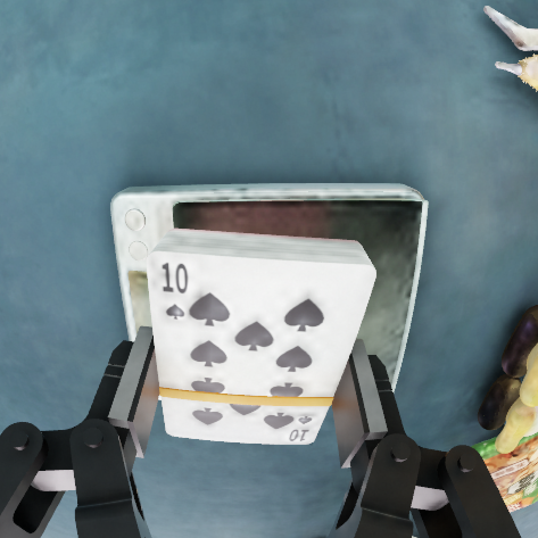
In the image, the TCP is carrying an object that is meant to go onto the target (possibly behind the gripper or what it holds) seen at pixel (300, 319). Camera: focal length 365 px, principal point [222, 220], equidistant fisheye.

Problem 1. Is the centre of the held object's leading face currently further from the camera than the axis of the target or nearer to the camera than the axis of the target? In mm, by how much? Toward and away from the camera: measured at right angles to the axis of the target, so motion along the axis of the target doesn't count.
Nearer, 6.4 mm
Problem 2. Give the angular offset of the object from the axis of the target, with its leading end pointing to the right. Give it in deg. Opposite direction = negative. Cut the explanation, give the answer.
1
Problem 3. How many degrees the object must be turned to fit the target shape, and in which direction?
5° counterclockwise
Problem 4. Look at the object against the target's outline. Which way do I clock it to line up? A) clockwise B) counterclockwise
B
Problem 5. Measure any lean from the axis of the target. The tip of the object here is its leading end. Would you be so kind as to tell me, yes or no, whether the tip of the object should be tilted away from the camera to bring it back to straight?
Yes
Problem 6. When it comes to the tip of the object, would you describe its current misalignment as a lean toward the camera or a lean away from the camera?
Toward
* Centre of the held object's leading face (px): [253, 343]
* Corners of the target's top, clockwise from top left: [171, 202], [428, 201], [391, 398], [189, 403]
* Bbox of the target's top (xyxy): [171, 201, 428, 403]
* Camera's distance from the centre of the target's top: 15.1 cm
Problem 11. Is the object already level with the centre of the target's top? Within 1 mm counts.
No
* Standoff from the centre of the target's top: 23.9 mm
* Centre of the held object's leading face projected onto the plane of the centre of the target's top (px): [253, 310]
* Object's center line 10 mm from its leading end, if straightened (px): [252, 360]
